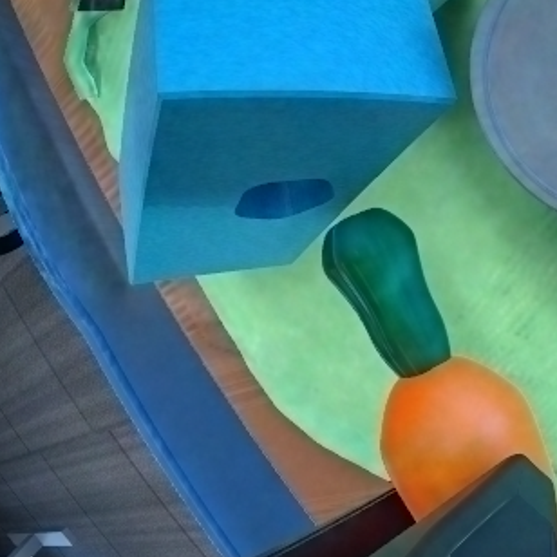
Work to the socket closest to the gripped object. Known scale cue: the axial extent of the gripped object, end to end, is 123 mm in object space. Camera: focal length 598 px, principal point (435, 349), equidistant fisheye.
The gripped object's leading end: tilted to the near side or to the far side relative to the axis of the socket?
Near side
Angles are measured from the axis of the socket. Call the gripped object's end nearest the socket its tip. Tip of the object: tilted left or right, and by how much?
Left by 13.2°
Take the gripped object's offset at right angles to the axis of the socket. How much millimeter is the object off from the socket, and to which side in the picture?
11.4 mm to the right
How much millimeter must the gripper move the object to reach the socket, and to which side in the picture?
11.4 mm to the left
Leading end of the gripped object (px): (352, 216)
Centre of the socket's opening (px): (283, 199)
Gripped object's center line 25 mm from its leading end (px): (410, 342)
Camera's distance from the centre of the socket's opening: 10.9 cm
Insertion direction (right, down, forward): [-0.23, -0.97, 0.07]
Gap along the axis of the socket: 5.7 mm
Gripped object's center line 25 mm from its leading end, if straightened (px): (381, 353)
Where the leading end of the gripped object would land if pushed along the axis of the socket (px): (345, 187)
